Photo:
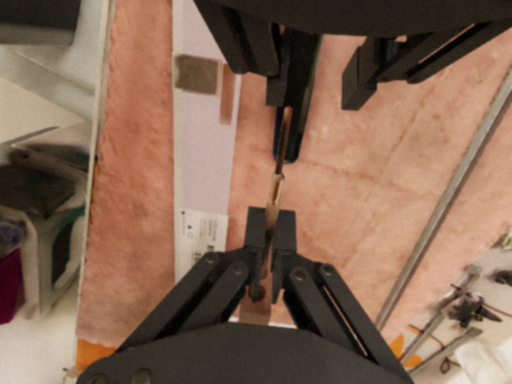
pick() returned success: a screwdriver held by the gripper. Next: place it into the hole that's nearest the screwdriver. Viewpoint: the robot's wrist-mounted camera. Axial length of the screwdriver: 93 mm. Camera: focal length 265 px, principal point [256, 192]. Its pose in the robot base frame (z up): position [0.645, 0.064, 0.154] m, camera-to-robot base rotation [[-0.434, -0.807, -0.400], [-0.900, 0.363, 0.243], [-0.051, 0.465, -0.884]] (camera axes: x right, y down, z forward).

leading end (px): [261, 273]
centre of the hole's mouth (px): [256, 292]
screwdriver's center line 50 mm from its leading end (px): [272, 209]
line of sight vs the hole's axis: 26°
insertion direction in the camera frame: [-0.08, 0.72, 0.69]
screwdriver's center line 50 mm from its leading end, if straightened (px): [272, 210]
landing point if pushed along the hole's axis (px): [256, 297]

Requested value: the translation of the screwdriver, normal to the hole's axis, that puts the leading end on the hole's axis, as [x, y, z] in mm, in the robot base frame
[0.8, -0.4, -3.1]

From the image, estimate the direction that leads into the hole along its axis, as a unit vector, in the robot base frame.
[-0.82, 0.50, -0.27]

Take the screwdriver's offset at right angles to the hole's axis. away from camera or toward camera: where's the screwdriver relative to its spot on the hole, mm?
toward camera, 3.2 mm

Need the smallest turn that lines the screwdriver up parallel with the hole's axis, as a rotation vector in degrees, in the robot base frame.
[0, 0, 0]

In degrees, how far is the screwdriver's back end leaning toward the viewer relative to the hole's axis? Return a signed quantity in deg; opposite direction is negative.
0

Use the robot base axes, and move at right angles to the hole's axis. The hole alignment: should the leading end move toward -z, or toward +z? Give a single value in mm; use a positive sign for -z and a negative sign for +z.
3.1
